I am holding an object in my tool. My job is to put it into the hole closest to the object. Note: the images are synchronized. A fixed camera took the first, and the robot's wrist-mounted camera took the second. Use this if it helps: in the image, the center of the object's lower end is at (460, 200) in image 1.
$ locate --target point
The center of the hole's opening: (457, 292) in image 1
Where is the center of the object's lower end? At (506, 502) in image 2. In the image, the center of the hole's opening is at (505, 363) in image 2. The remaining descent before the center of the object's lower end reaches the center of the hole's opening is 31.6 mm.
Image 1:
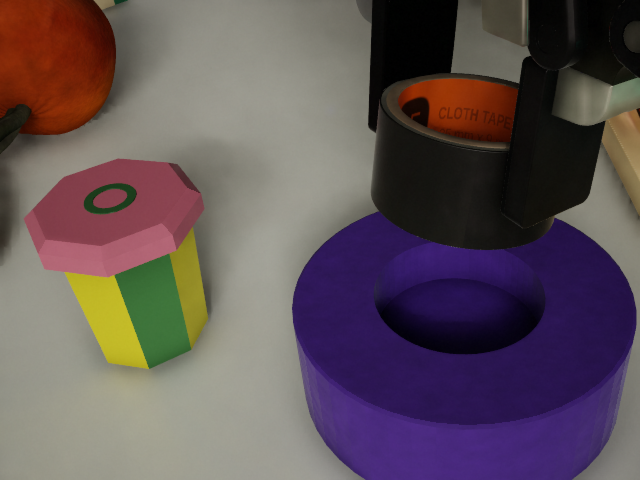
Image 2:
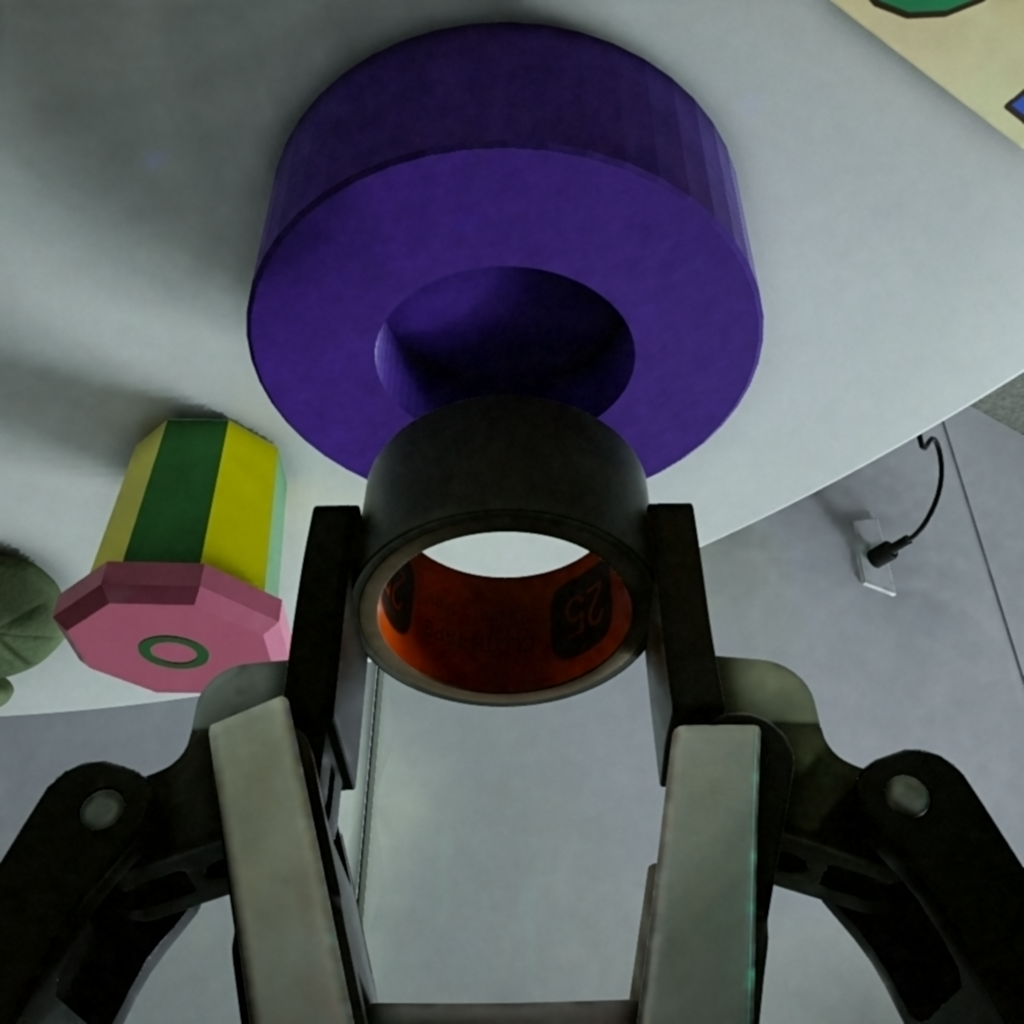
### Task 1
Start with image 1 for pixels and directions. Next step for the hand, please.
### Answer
Swing the object's back end 8° left and 6° toward the camera, pivoting on its leading end. Then push it straight in.

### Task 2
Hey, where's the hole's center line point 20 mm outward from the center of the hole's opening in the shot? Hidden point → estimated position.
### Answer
(458, 236)

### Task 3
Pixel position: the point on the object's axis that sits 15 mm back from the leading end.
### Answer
(470, 147)

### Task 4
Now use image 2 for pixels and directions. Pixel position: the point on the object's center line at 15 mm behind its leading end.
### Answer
(506, 568)

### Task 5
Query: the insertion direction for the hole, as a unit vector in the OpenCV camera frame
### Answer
[0.00, -0.82, 0.58]

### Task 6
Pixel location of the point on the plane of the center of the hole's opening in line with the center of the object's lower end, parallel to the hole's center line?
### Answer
(507, 363)

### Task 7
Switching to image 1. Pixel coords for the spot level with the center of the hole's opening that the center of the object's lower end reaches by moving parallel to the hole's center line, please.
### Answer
(459, 293)

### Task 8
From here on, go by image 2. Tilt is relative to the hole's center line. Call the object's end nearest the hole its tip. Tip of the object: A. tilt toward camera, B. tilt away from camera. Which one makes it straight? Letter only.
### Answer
A

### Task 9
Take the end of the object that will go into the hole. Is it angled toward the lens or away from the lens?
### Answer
Away from the lens
